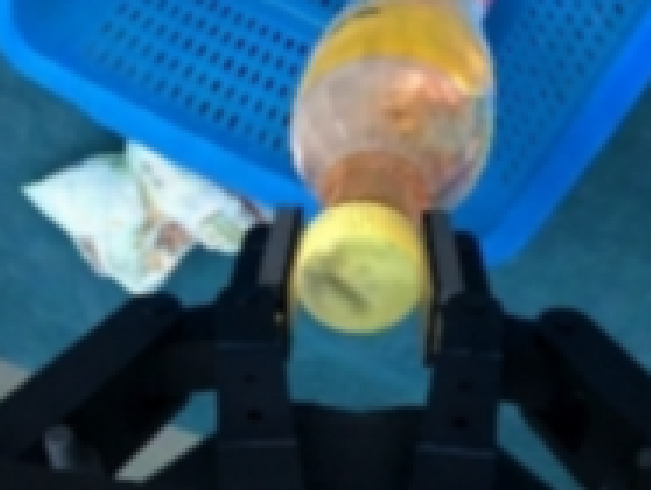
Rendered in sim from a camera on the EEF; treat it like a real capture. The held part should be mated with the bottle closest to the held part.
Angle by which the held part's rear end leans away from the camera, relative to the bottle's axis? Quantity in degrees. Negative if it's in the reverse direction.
-9

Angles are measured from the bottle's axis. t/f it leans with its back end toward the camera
true

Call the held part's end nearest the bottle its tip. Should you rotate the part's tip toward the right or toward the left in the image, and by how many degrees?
Toward the right, 6°

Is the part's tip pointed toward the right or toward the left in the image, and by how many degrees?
Toward the left, 6°

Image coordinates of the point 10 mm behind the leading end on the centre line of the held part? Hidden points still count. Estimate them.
(360, 277)

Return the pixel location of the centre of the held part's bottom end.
(361, 254)

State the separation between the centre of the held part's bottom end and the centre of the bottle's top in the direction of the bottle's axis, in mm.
17

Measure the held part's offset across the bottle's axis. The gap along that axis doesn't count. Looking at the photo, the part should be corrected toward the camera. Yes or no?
No

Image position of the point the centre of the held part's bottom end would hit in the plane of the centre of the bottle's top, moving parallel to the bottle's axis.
(369, 213)

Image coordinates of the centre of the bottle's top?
(368, 226)

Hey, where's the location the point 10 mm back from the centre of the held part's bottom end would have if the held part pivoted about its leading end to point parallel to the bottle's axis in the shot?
(355, 281)

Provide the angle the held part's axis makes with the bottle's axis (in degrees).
10
